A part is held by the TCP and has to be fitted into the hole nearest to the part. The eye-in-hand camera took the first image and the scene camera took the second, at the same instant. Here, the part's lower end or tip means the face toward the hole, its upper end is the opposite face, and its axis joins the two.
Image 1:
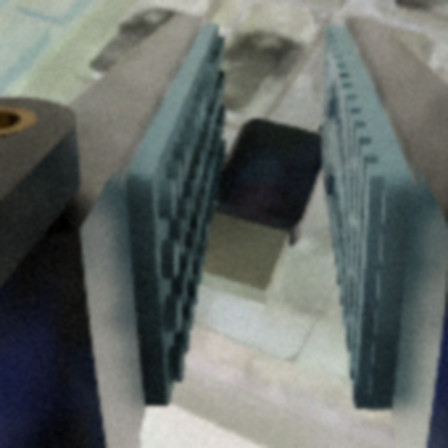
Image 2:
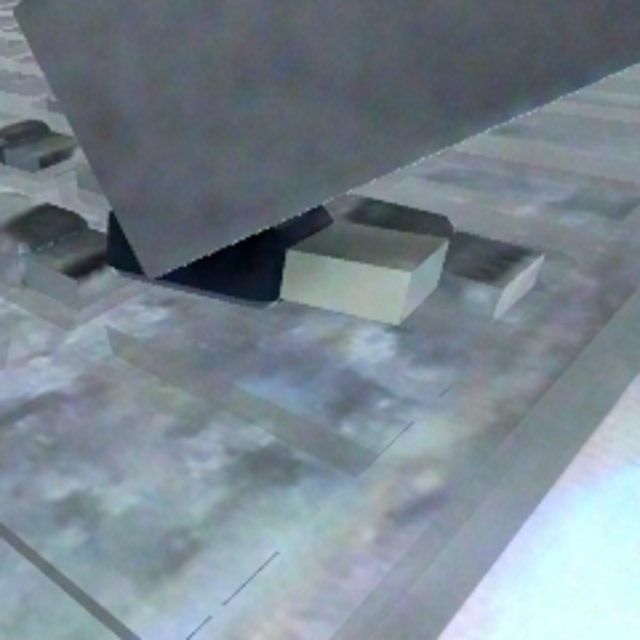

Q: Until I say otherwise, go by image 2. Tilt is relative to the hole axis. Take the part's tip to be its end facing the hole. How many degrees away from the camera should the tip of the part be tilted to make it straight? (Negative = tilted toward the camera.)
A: 9.7°

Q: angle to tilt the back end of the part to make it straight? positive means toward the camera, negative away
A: +9.7°

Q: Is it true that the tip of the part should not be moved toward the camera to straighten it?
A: Yes

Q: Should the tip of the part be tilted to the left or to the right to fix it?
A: The tip should be tilted to the right.

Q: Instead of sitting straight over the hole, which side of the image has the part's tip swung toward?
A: Left

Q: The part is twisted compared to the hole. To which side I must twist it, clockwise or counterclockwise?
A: Clockwise

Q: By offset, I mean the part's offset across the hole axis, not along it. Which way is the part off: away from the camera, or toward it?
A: toward

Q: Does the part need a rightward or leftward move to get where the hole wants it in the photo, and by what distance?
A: Rightward, 1.8 mm

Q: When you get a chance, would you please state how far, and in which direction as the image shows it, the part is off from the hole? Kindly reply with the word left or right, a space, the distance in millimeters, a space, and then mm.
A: left 1.8 mm

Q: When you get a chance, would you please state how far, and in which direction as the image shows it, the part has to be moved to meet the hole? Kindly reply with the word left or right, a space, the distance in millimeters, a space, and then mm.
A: right 1.8 mm

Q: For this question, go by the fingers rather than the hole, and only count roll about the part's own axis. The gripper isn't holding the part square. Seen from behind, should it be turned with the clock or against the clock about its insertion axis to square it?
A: It should be turned against the clock.

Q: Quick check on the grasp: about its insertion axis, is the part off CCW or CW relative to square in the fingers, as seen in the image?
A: CW
